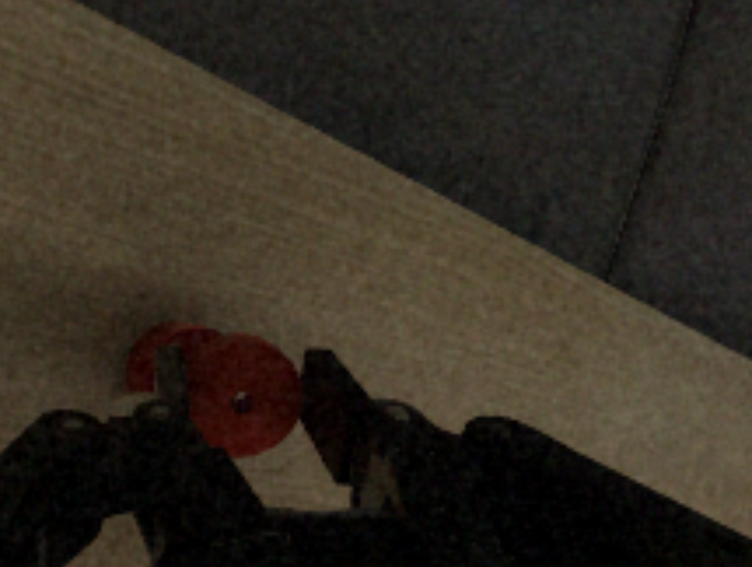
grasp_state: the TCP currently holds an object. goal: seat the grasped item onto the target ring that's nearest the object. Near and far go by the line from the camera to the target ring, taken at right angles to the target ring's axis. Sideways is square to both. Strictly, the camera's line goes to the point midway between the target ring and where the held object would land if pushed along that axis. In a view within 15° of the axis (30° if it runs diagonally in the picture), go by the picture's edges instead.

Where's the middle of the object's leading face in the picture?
(235, 390)
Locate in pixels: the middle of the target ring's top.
(196, 382)
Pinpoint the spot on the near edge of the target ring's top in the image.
(150, 363)
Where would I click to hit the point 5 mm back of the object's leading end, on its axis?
(238, 396)
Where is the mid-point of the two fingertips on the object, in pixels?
(238, 376)
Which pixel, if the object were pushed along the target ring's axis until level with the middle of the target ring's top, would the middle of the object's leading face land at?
(204, 377)
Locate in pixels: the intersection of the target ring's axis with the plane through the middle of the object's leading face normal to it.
(226, 395)
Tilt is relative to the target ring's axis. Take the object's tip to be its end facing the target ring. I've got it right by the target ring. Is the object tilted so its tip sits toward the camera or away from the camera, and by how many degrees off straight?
Tip away from the camera, 18.8°
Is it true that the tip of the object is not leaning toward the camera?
Yes
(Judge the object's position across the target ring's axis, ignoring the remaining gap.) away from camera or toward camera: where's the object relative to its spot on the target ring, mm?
away from camera, 2.1 mm
